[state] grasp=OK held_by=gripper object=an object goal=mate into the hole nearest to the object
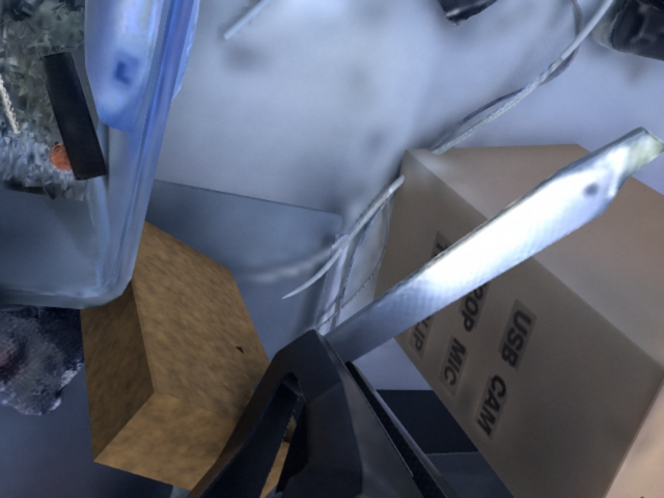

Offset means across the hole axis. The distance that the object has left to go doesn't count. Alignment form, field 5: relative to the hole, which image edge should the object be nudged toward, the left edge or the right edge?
Right edge

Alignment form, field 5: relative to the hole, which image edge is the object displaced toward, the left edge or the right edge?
Left edge

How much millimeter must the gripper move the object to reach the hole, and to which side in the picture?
1 mm to the right

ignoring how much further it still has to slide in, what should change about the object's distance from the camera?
make it closer

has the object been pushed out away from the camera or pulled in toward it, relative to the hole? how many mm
pushed out away from the camera, 2 mm

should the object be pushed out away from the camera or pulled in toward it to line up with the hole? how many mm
pulled in toward the camera, 2 mm

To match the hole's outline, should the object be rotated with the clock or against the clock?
against

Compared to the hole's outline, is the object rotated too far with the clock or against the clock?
with

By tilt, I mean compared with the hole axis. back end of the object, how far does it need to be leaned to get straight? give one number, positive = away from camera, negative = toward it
+8°

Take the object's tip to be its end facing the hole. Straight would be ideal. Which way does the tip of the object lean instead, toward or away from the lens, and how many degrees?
Away from the lens, 8°

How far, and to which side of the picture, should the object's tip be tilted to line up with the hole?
13° to the right

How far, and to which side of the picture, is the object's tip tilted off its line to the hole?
13° to the left
